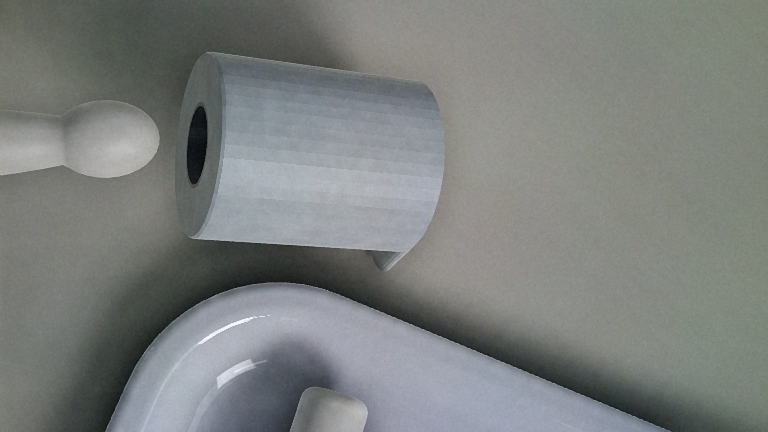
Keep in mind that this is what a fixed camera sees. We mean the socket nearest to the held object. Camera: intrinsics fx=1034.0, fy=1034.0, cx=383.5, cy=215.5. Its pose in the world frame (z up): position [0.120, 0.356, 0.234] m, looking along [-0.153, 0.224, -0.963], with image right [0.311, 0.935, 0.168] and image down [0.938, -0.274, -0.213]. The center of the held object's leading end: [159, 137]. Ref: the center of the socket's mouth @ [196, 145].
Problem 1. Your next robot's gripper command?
Tilt the held object's rear end 8° toward the top of the picture and 15° nearer to the camera, pivoting on its leading end. Move the held object 0.8 mm toward the bottom of the picture and 2.7 mm further from the camera. Then slide it straight in.
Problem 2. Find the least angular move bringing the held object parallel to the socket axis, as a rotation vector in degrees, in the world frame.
[-16, 4, -3]
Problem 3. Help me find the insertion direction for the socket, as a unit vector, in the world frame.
[0.29, 0.92, -0.26]
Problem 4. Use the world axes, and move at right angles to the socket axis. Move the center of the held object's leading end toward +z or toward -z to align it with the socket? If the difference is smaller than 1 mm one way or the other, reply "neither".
-z
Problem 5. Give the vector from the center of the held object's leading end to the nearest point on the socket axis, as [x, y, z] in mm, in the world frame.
[-0.2, -0.7, -2.7]
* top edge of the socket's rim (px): [200, 105]
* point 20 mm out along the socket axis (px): [90, 134]
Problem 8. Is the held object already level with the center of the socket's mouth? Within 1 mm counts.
no
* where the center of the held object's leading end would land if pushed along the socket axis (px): [200, 141]
